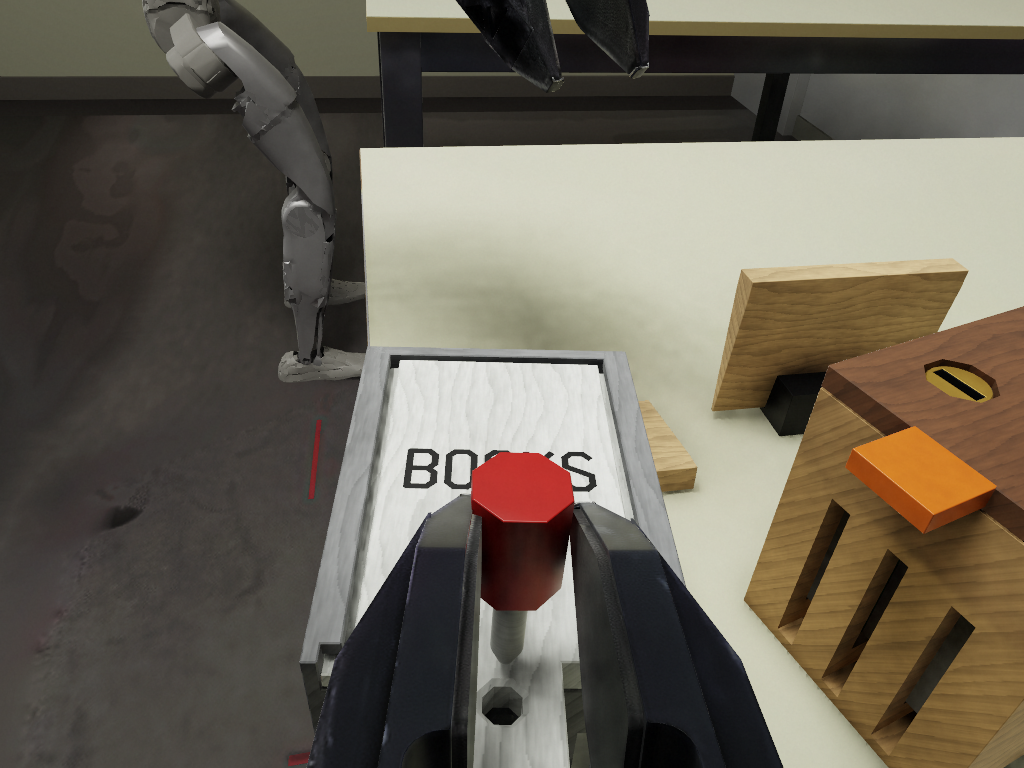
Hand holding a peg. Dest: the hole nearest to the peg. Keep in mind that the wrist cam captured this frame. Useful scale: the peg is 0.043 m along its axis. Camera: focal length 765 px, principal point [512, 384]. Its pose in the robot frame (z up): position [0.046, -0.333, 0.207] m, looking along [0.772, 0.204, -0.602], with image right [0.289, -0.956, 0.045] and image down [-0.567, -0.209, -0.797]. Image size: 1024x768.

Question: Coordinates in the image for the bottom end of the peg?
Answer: [505, 657]
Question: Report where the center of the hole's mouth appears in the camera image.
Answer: [502, 702]
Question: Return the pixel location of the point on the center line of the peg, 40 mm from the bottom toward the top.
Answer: [521, 499]
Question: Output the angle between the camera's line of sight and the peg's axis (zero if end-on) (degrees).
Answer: 34°
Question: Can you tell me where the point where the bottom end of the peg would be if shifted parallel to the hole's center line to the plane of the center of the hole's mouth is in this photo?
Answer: [505, 664]
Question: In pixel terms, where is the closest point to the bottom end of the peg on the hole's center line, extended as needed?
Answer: [503, 694]
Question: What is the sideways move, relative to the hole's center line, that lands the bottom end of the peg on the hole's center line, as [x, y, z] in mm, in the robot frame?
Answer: [-7.1, -1.8, 0.0]
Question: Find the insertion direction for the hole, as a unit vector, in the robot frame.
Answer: [0.00, 0.00, -1.00]
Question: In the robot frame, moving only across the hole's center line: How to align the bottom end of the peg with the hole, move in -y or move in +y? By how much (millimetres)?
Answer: -y, 2 mm
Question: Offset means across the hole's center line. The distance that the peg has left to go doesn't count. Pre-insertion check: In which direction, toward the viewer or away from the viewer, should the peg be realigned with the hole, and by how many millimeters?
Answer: Toward the viewer, 7 mm
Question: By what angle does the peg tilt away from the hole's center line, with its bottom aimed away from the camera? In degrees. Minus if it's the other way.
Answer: -1
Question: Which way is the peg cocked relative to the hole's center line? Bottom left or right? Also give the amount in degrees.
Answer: Left, 1°
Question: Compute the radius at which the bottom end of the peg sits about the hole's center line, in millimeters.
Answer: 7 mm
